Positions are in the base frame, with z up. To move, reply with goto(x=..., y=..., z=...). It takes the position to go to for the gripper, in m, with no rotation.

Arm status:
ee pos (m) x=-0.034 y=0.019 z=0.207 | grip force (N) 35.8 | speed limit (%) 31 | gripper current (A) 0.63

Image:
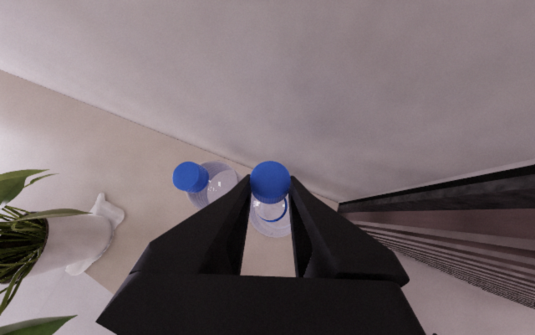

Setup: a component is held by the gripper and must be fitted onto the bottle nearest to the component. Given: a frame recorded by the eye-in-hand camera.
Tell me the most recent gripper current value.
0.63 A

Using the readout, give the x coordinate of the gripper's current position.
-0.034
